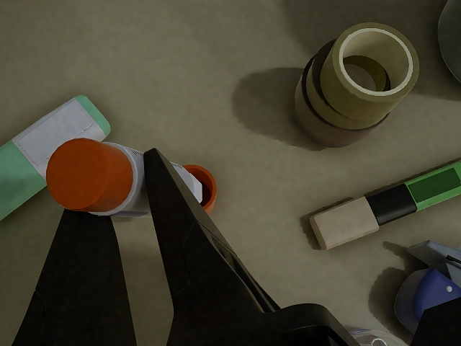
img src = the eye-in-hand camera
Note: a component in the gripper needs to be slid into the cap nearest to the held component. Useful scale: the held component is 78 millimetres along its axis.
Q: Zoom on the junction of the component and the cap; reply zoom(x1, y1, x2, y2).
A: zoom(80, 100, 240, 260)
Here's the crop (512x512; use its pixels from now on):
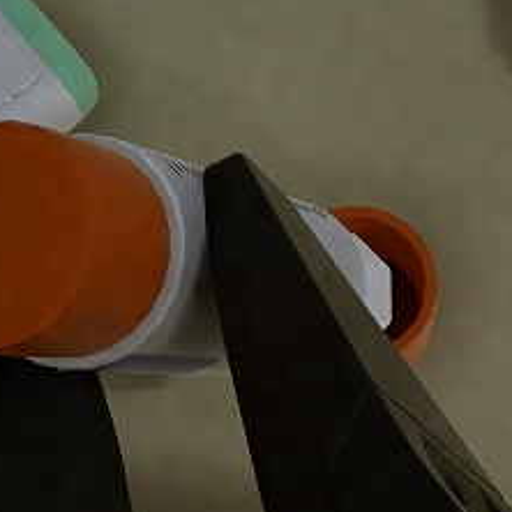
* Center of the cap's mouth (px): (355, 284)
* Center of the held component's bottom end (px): (331, 297)
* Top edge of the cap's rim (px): (357, 216)
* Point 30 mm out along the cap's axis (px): (353, 216)
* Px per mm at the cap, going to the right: 7.7
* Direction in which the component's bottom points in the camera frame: [0.25, 0.10, 0.96]
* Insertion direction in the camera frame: [-0.07, 0.28, 0.96]
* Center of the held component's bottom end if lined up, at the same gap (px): (355, 272)
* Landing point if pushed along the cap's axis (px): (332, 308)
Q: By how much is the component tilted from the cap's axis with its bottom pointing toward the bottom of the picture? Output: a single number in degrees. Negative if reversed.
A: -10
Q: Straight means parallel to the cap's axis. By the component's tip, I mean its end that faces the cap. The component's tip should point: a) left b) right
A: a
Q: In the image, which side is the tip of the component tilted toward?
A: Right
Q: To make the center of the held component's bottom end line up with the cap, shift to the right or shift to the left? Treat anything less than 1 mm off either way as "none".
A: Right
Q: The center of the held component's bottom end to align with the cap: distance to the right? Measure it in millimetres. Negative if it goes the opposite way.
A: 3
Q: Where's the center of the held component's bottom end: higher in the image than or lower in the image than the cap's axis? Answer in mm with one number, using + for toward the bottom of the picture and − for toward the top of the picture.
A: 3
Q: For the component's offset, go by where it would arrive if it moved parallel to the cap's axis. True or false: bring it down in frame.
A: False
